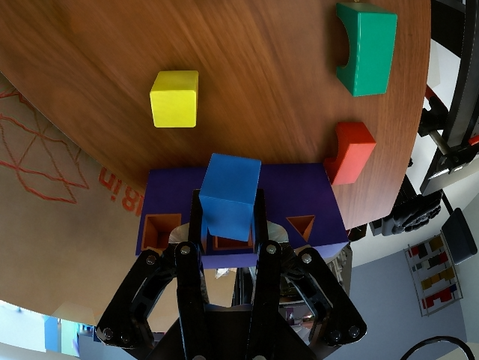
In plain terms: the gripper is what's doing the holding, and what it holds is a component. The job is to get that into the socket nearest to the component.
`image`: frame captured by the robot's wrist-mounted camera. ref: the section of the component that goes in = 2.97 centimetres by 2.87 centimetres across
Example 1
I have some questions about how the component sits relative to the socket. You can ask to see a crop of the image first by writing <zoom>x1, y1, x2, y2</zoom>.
<zoom>200, 160, 320, 280</zoom>
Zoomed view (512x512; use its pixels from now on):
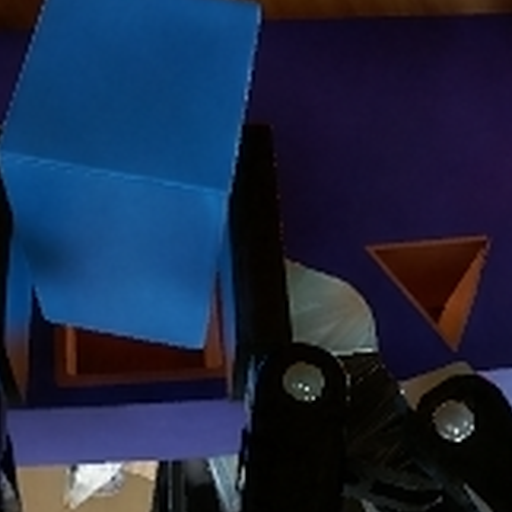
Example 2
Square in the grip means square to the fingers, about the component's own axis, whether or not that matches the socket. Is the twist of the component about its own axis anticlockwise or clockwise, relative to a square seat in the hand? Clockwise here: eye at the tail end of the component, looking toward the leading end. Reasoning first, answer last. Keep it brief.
Across its leading end, its midline runs from x=62, y=246 to x=217, y=275
Square in the fingers, that would run from x=60, y=261 to x=218, y=259
So it's rolled about 12° clockwise
=> Clockwise
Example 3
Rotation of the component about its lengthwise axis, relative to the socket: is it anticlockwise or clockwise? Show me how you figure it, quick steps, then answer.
Across its leading end, its midline runs from x=62, y=246 to x=217, y=275
Matched to the socket, that would run from x=60, y=264 to x=218, y=256
So it's rolled about 15° clockwise
=> Clockwise
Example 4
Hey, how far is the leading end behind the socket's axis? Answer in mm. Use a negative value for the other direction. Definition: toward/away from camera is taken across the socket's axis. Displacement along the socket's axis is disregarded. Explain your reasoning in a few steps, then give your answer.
Leading end at x=139, y=260, socket at x=139, y=299
Gap along the axis ≈ 15.5 mm
Pushed straight in, it lands at x=139, y=296
Its miss has a component of 2.7 px away from the viewer
Scale that way ≈ 4.67 px/mm
Offset = 2.7 / 4.67 = 0.6 mm
=> +0.6
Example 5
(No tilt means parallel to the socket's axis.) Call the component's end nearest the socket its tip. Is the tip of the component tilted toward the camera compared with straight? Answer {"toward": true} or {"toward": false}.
{"toward": false}
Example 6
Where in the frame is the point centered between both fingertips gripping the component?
x=124, y=155
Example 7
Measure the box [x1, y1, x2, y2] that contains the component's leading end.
[43, 175, 230, 352]
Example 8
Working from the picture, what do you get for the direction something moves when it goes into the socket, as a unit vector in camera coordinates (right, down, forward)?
[-0.02, 0.60, 0.80]
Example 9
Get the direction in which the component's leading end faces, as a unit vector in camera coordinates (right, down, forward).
[-0.01, 0.55, 0.84]
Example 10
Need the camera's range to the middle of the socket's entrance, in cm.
18.6 cm
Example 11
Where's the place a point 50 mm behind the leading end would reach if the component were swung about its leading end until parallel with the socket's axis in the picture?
x=138, y=94
